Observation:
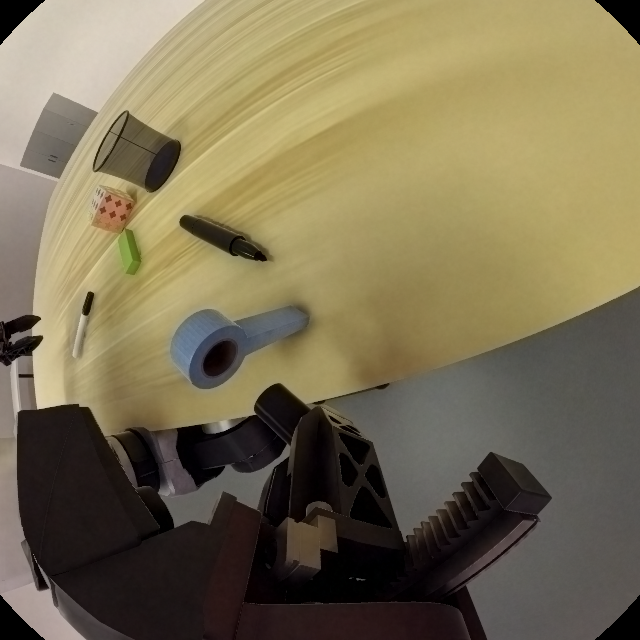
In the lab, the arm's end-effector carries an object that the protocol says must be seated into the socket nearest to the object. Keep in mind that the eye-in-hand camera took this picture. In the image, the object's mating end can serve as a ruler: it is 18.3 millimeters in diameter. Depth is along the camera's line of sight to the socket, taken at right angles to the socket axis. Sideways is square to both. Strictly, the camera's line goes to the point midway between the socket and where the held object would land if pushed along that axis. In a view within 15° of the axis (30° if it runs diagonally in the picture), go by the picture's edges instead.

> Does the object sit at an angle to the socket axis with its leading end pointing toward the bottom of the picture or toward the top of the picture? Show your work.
Leading end at (268, 398)
10 mm back along its center line: (283, 412)
If it were straight, that would be at (284, 411)
The difference has a component of 1.5 px toward the bottom of the picture
At about 2.25 px/mm, that's 1.5 / 2.25 = 0.7 mm
Its tail end leans asin(0.7 / 10) = 4° that way, so its leading end points toward the top of the picture
Answer: Up
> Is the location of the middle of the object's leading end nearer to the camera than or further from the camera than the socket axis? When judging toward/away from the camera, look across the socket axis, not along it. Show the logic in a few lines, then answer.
Leading end at (268, 398), socket at (220, 358)
Gap along the axis ≈ 33.8 mm
Pushed straight in, it lands at (222, 359)
Its miss has a component of 2.0 px further from the camera
Scale that way ≈ 1.18 px/mm
Offset = 2.0 / 1.18 = 1.7 mm
Answer: Further
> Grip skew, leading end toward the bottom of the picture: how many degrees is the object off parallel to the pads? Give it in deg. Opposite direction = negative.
-1
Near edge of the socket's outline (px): (210, 349)
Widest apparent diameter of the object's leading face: 40 px
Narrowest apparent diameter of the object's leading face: 17 px
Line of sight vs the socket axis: 53°
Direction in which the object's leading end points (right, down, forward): [-0.74, -0.50, 0.45]
